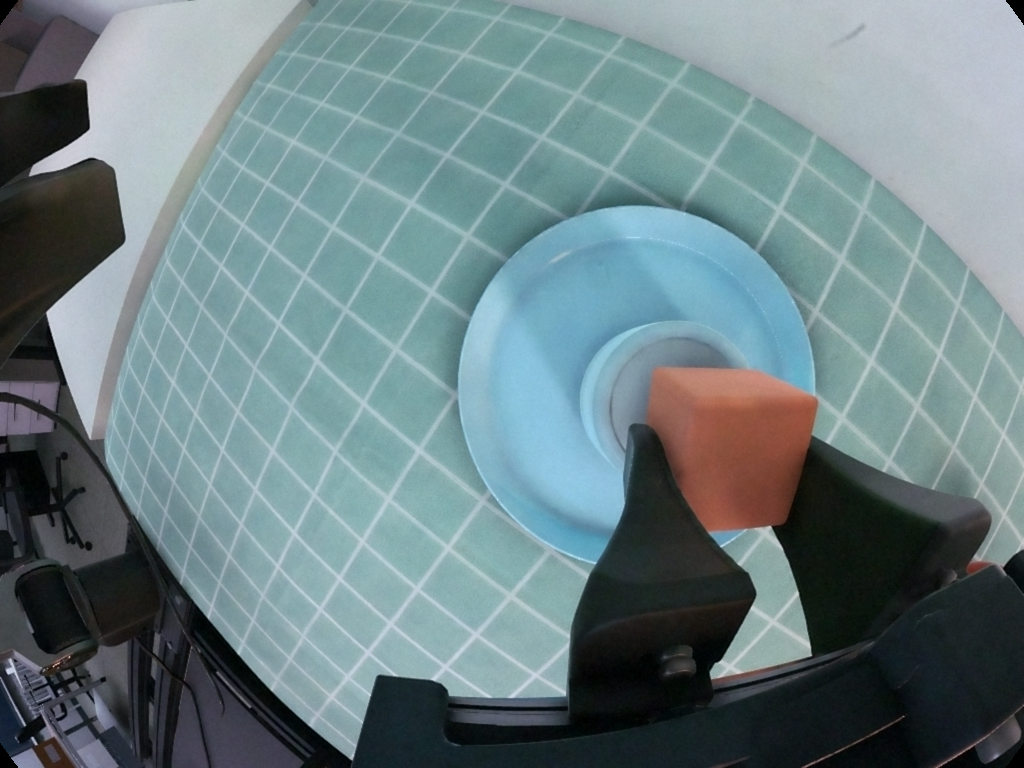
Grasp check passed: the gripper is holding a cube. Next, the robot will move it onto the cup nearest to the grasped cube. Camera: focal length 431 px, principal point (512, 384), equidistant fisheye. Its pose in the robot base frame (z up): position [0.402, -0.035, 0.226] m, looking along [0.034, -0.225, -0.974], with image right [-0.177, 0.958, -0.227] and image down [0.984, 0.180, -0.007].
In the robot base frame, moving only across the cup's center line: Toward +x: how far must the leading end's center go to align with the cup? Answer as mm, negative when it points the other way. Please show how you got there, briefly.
Move to the right ≈ -5.1 mm, along [-0.18, 0.98, 0.00]
Move toward the bottom of the picture ≈ -4.6 mm, along [0.98, 0.18, 0.00]
x: -5.1 × -0.18 + -4.6 × 0.98 = -3.6 mm
Final answer: -3.6
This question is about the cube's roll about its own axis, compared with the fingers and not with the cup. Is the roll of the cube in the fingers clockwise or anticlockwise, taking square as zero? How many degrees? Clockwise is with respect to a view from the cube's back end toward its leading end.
clockwise, 5°
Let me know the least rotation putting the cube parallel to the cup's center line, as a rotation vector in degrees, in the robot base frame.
[12, -12, 0]
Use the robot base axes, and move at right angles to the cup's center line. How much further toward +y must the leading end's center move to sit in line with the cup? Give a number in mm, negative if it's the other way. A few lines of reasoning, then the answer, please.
Move to the right ≈ -5.1 mm, along [-0.18, 0.98, 0.00]
Move toward the bottom of the picture ≈ -4.6 mm, along [0.98, 0.18, 0.00]
y: -5.1 × 0.98 + -4.6 × 0.18 = -5.8 mm
Final answer: -5.8
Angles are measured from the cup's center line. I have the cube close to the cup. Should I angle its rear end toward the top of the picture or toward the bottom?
Top
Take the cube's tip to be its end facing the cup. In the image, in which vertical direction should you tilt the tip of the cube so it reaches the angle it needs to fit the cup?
Down
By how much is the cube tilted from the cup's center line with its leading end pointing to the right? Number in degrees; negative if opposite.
-9
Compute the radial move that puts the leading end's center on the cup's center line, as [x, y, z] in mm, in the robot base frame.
[-3.6, -5.8, 0.0]
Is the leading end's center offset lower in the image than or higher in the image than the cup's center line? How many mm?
lower, 4.6 mm
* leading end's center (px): (700, 425)
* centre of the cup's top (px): (678, 408)
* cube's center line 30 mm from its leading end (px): (741, 466)
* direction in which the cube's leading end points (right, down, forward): [0.06, -0.24, 0.97]
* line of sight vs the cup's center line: 9°
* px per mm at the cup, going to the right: 3.0
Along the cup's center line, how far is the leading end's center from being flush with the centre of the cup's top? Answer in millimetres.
Unclear from nearly end-on: probably 4 to 19 mm. A look from the side would help.
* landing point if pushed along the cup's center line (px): (693, 422)
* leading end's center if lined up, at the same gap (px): (684, 409)
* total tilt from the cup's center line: 17°
